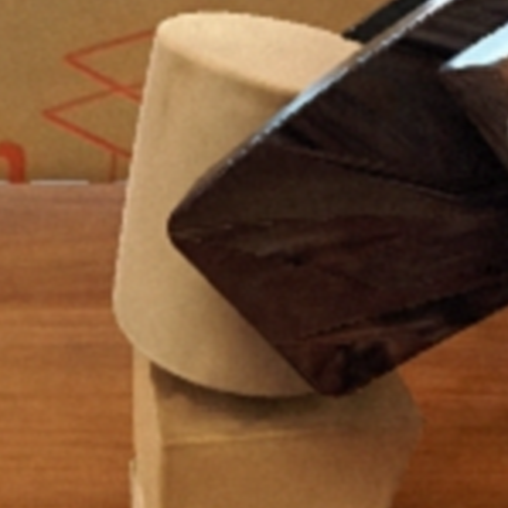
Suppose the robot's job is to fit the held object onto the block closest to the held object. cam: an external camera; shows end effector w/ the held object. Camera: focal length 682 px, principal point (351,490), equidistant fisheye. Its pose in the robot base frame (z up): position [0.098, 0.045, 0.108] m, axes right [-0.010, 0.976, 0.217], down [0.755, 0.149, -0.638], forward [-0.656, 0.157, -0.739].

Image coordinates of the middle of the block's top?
(270,343)
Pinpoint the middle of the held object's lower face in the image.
(240,312)
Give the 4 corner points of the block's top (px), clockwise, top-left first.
(133,279), (349,275), (430,422), (157,443)
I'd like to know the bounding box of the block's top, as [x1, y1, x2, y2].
[133, 275, 430, 443]
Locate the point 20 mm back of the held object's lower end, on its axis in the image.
(287,150)
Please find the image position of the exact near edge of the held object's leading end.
(225,396)
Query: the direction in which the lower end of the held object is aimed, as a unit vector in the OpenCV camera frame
[-0.31, 0.63, 0.71]
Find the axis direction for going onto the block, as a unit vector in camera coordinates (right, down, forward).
[-0.22, 0.64, 0.74]
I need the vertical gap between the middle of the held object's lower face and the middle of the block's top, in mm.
3.7
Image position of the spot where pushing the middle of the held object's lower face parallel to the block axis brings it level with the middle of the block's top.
(237,338)
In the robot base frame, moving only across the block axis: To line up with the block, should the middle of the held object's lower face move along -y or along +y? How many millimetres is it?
3.8 mm +y
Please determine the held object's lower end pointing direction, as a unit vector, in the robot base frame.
[0.01, -0.10, -1.00]
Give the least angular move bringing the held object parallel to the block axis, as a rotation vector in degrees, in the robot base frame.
[6, 0, 0]
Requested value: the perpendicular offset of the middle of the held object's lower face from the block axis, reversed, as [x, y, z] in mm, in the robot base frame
[-0.1, 3.8, 0.0]
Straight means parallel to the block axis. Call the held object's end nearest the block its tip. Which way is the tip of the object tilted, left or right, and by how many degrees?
Left, 5.6 degrees
